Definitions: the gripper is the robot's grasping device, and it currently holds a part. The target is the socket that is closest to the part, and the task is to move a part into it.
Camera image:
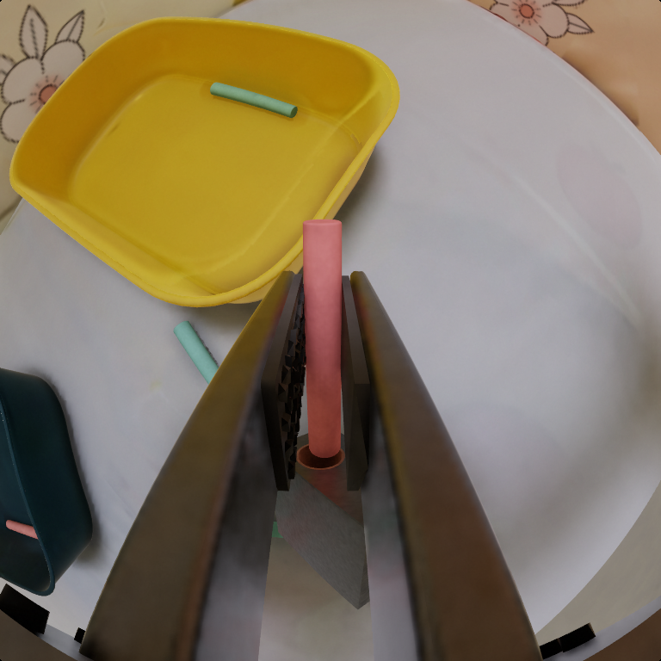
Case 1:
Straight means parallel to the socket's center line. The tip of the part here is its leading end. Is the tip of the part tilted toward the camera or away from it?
away
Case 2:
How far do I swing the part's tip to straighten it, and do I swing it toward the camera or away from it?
14°, toward the camera
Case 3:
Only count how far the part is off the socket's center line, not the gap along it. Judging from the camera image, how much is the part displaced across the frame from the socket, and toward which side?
1.6 mm toward the right
